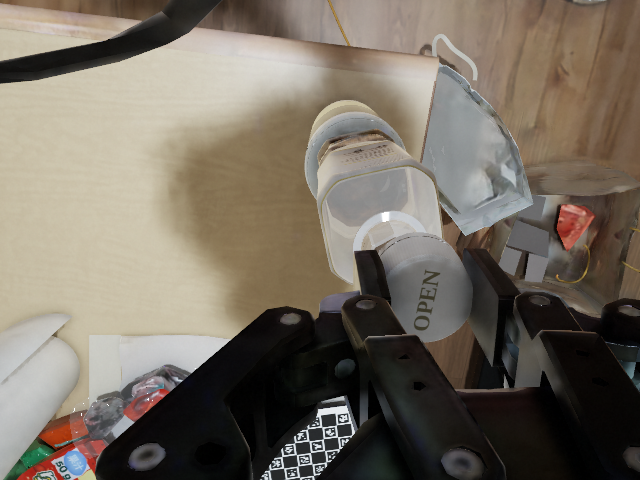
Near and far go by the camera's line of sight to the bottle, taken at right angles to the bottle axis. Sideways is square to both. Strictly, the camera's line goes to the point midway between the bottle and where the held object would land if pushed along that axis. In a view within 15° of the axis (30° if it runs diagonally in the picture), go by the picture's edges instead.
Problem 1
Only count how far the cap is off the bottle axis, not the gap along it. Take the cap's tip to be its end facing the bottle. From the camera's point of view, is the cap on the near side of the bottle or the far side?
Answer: The near side.

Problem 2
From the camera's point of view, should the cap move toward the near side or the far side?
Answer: Toward the far side.

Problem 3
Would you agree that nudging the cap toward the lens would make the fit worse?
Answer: Yes

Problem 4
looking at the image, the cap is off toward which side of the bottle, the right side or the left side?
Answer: the right side

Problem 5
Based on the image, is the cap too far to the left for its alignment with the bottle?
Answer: No

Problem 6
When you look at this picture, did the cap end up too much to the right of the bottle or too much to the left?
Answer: right
